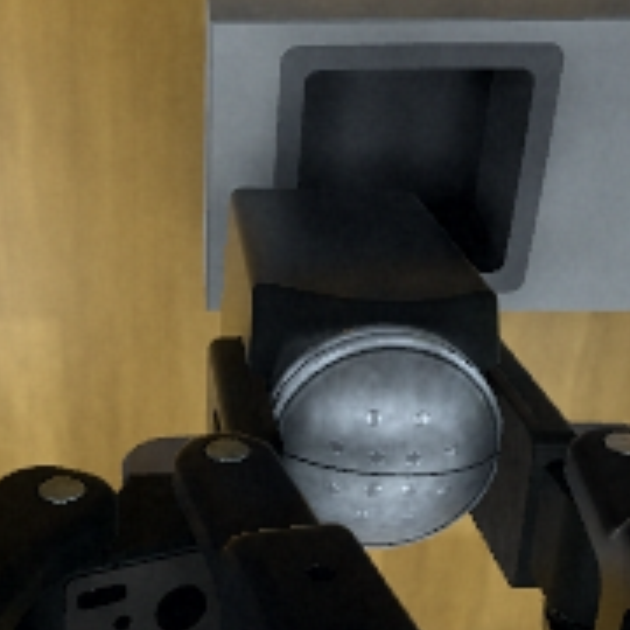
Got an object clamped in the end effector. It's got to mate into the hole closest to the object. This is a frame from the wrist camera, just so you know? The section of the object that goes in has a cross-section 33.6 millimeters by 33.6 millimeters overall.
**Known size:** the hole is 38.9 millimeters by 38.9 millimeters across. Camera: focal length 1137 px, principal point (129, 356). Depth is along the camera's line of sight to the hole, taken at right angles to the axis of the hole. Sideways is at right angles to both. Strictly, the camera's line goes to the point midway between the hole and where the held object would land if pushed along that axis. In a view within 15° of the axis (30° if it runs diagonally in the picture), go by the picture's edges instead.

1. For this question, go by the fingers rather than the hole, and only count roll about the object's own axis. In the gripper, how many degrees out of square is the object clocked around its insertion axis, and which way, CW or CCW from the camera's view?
2.5° CW
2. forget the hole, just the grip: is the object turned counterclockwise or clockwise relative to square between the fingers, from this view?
clockwise
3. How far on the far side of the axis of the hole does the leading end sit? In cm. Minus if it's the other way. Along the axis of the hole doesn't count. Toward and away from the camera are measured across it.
1.04
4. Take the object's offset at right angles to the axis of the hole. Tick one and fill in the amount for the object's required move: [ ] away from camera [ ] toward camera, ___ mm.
Toward camera, 10.4 mm
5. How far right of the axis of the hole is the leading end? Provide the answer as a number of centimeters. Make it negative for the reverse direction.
-2.08
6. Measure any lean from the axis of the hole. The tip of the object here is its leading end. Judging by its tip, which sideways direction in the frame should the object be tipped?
Right
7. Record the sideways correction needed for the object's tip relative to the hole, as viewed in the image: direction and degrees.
Right, 4.3°
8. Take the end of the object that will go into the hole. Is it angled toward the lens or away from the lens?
Away from the lens
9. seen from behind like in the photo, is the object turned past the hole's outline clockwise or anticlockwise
clockwise
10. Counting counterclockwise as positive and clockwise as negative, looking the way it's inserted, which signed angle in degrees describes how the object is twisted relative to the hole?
-2.9°
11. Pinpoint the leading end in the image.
(315, 276)
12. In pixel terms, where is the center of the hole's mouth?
(408, 176)
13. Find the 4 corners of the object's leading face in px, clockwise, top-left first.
(229, 184), (419, 190), (395, 363), (217, 357)
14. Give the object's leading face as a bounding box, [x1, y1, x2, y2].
[217, 184, 419, 363]
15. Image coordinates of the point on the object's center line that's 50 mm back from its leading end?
(363, 398)
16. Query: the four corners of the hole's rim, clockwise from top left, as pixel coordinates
(304, 69), (538, 67), (503, 273), (292, 274)
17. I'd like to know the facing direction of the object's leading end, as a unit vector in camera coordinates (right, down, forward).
[0.01, -0.41, 0.91]
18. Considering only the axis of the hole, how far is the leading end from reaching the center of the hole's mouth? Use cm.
0.61 cm
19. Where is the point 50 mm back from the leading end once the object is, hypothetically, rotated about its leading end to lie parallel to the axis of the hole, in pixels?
(348, 438)
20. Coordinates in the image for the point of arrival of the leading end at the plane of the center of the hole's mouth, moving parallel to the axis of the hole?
(311, 261)
